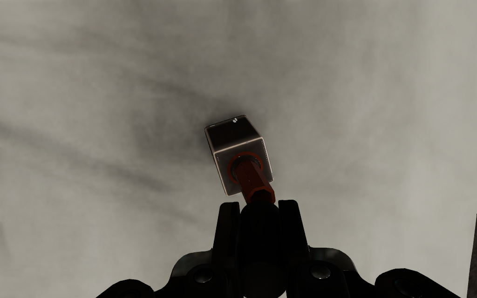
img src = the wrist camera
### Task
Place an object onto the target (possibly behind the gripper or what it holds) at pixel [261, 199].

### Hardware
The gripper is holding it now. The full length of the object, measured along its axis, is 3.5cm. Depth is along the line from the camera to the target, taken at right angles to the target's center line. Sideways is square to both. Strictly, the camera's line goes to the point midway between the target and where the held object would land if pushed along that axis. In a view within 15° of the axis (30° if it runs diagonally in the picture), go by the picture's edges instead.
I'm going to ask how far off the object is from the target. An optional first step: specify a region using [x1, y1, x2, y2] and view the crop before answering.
[190, 158, 330, 298]
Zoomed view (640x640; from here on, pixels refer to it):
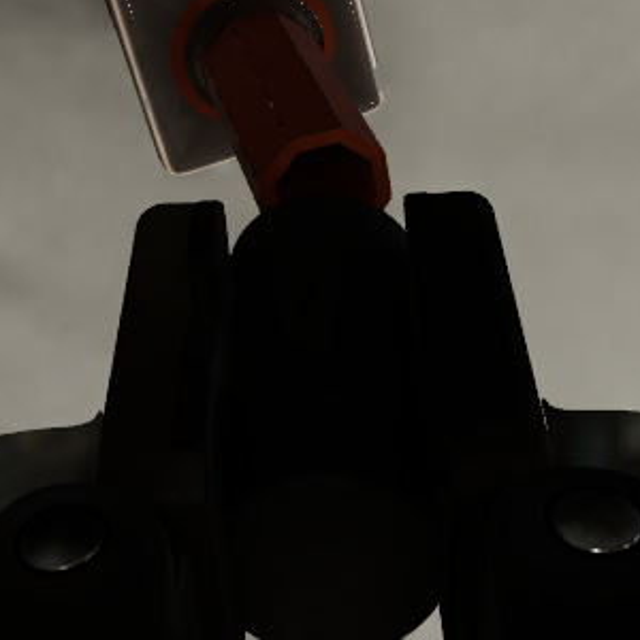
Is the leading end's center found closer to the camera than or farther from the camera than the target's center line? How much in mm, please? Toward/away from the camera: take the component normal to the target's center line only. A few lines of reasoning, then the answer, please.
Leading end at (324, 273), target at (326, 190)
Gap along the axis ≈ 6.6 mm
Pushed straight on, it lands at (306, 235)
Its miss has a component of 31.8 px farther from the camera
Scale that way ≈ 9.36 px/mm
Offset = 31.8 / 9.36 = 3.4 mm
Answer: farther, 3.4 mm
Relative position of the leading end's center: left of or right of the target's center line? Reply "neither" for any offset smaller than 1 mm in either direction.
left
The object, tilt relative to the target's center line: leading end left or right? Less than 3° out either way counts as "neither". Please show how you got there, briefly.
Leading end at (324, 273)
30 mm back along its center line: (326, 519)
If it were straight, that would be at (427, 492)
The difference has a component of 103.1 px left
At about 14.06 px/mm, that's 103.1 / 14.06 = 7.3 mm
Its tail end leans asin(7.3 / 30) = 14° that way, so its leading end points right
Answer: right
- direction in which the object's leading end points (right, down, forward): [0.05, -0.41, 0.91]
